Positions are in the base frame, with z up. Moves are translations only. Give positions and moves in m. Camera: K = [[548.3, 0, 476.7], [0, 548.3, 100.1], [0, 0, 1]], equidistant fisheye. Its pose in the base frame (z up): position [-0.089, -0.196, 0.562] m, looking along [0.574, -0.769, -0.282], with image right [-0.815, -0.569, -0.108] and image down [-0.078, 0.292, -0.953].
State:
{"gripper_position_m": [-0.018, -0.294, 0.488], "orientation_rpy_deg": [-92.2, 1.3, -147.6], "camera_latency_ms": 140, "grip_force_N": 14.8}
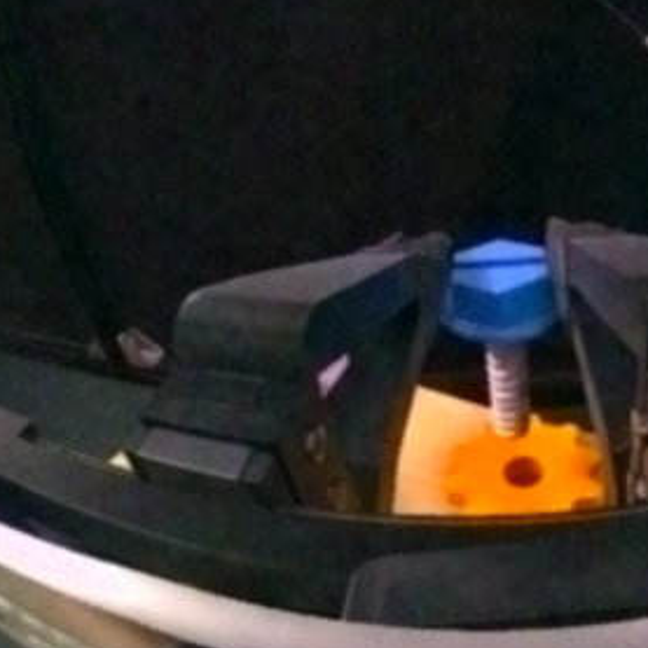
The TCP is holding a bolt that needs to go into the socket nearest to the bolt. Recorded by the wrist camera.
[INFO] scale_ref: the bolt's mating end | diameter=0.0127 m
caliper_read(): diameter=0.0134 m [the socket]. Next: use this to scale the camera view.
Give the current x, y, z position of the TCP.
[-0.018, -0.294, 0.488]

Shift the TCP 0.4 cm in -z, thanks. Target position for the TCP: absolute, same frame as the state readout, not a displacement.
[-0.018, -0.294, 0.484]

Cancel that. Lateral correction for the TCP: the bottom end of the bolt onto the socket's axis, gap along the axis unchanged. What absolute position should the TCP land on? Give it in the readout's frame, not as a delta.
[-0.020, -0.295, 0.488]
